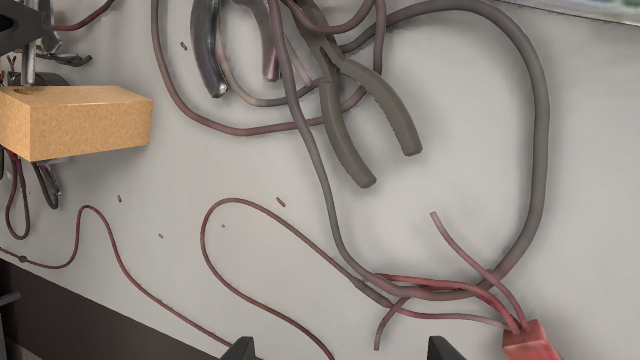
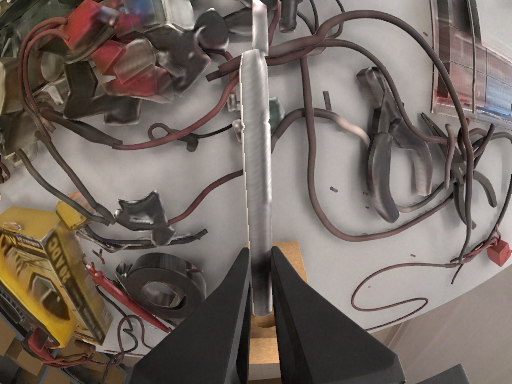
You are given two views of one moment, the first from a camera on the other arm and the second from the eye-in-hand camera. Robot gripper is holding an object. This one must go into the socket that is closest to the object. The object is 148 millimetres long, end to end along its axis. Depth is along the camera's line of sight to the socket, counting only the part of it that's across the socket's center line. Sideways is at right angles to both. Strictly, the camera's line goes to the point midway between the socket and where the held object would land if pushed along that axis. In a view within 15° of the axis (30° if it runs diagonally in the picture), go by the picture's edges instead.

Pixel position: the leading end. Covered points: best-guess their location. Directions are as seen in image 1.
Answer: (27, 87)

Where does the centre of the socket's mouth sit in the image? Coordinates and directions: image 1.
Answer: (24, 91)

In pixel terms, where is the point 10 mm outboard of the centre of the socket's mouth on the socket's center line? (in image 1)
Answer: (24, 75)

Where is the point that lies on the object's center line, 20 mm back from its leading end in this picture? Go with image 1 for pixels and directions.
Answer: (28, 54)

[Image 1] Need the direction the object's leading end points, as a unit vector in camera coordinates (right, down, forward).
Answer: [-0.24, 0.93, 0.29]

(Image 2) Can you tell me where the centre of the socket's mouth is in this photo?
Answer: (265, 320)

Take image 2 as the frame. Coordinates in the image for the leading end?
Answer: (261, 314)

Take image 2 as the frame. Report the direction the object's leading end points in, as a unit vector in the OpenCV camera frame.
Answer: [0.04, 0.92, 0.38]

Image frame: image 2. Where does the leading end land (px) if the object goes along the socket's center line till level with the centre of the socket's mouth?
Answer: (261, 316)

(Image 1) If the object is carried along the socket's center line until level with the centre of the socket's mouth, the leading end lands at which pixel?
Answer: (27, 90)

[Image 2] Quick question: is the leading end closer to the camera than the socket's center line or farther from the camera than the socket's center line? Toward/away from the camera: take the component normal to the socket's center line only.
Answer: farther

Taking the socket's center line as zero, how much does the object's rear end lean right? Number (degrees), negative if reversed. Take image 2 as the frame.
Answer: 0

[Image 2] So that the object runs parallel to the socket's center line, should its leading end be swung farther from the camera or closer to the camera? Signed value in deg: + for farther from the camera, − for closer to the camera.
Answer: 3

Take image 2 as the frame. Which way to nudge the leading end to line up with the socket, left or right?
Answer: right

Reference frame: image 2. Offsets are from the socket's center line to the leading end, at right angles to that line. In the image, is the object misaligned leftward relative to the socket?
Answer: Yes

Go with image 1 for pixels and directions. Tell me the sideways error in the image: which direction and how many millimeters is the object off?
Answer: Right, 1.6 mm

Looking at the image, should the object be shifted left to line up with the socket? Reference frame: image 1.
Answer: Yes
